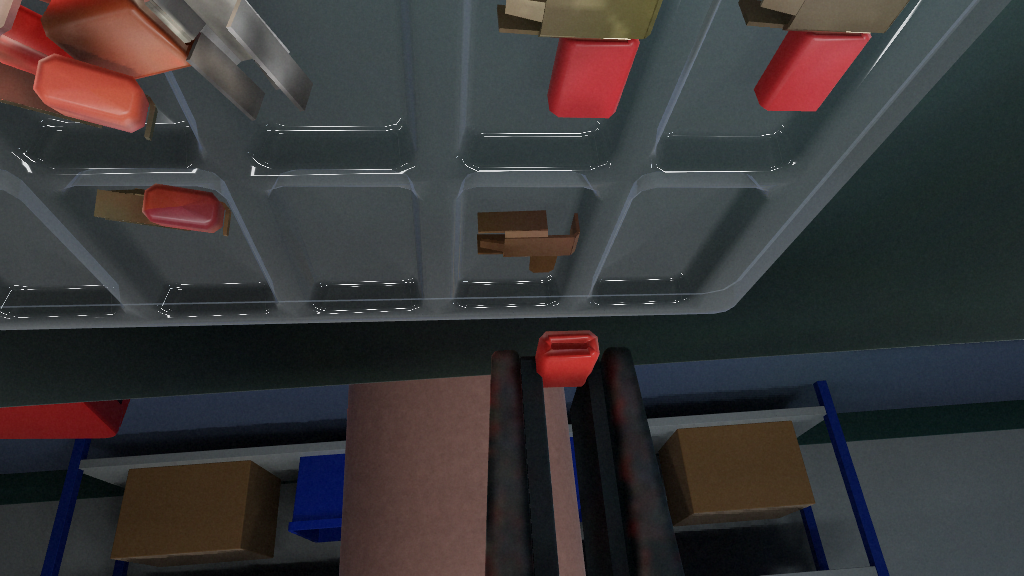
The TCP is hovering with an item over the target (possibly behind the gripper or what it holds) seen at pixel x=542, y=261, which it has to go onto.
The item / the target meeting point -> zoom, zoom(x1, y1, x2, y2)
zoom(430, 130, 720, 420)
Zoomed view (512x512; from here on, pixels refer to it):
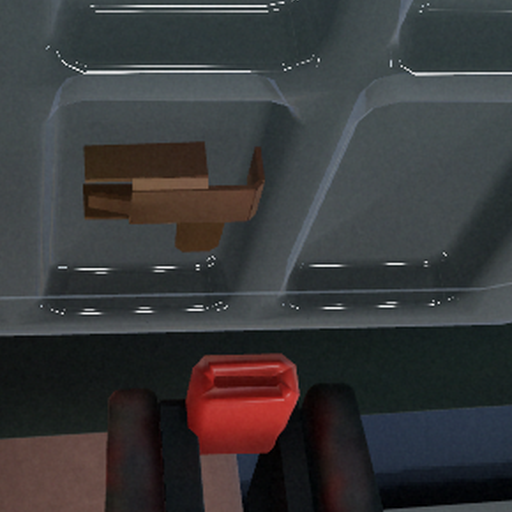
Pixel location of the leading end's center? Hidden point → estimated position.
(234, 381)
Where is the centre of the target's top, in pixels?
(199, 231)
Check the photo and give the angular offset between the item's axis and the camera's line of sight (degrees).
67°
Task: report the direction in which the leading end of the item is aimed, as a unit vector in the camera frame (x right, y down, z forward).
[-0.05, -0.88, 0.47]
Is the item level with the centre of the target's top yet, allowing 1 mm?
No
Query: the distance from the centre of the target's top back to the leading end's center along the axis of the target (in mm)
18.2 mm
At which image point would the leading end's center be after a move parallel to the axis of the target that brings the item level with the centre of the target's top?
(212, 193)
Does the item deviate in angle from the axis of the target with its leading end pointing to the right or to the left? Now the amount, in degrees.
Right, 1°
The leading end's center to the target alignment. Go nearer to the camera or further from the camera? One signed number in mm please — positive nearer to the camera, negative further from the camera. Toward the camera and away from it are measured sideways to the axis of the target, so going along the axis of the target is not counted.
-6.3
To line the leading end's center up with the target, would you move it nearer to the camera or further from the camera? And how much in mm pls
Further, 6.3 mm
